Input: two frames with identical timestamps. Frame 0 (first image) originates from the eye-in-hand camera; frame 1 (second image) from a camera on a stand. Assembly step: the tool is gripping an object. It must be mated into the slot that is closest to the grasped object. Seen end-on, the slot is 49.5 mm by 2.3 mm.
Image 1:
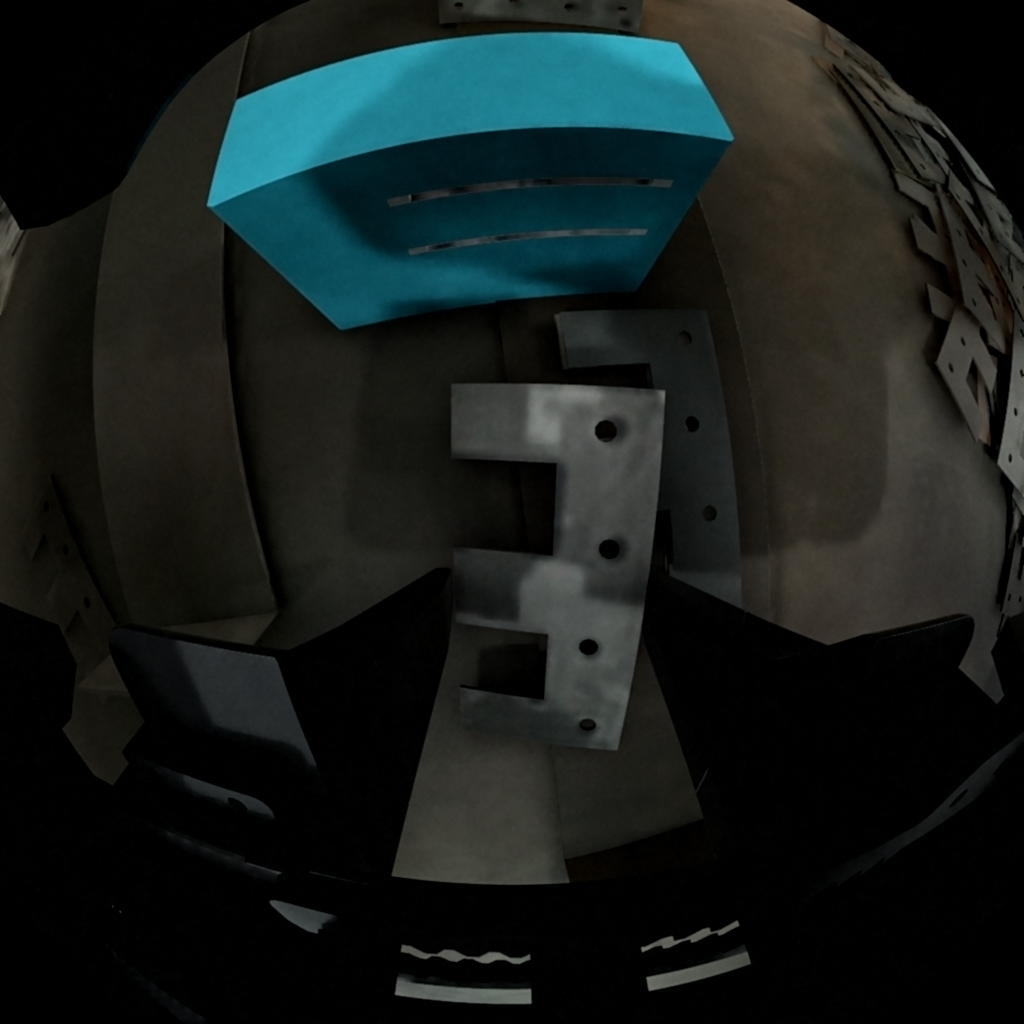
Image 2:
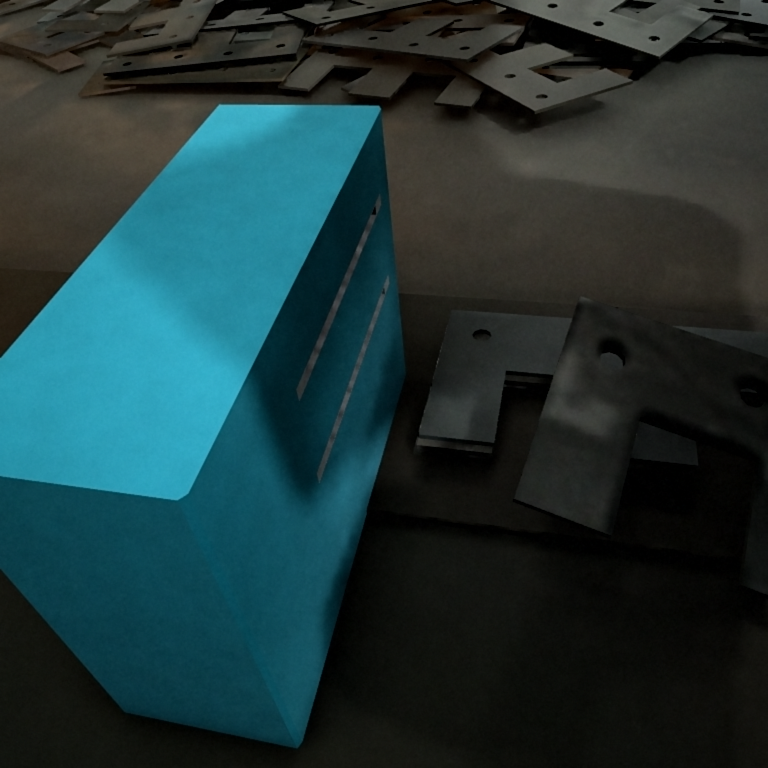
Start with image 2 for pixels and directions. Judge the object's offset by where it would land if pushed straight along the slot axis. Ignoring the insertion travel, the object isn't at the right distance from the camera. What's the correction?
Bring it closer to the camera.

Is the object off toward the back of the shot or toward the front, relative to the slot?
Toward the back

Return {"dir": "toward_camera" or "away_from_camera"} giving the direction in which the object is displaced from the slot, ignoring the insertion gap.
{"dir": "away_from_camera"}

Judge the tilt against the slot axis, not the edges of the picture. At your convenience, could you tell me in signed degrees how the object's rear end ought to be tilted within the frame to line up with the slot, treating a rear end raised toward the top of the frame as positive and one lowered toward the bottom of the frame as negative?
+15°

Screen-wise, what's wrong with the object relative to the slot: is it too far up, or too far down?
It's too far down on the screen.

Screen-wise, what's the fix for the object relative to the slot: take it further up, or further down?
Take it further up on the screen.

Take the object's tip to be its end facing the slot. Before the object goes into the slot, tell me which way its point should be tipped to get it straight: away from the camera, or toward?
Away

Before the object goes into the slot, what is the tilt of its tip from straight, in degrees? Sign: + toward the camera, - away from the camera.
+3°

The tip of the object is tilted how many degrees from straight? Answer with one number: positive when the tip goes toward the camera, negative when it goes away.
+3°
